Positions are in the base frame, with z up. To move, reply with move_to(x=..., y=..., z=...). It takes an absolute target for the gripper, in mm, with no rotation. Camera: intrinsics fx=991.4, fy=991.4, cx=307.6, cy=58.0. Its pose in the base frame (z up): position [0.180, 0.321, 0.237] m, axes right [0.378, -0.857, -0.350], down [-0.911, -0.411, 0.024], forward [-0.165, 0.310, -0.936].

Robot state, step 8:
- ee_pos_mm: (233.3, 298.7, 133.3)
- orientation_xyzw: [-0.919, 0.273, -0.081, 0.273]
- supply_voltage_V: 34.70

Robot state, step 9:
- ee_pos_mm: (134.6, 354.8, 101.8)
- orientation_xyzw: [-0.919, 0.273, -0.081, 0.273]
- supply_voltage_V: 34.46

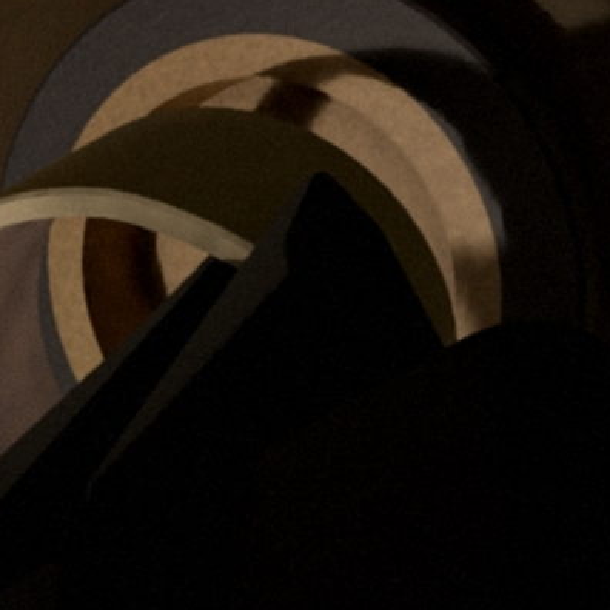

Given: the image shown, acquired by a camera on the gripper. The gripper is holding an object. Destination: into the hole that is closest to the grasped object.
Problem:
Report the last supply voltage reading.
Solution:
34.46 V
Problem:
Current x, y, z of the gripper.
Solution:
(134.6, 354.8, 101.8)
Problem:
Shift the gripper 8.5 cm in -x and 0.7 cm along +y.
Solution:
move_to(x=49.6, y=361.8, z=101.8)
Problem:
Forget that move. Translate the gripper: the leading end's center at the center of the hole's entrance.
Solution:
move_to(x=131.8, y=363.3, z=68.1)
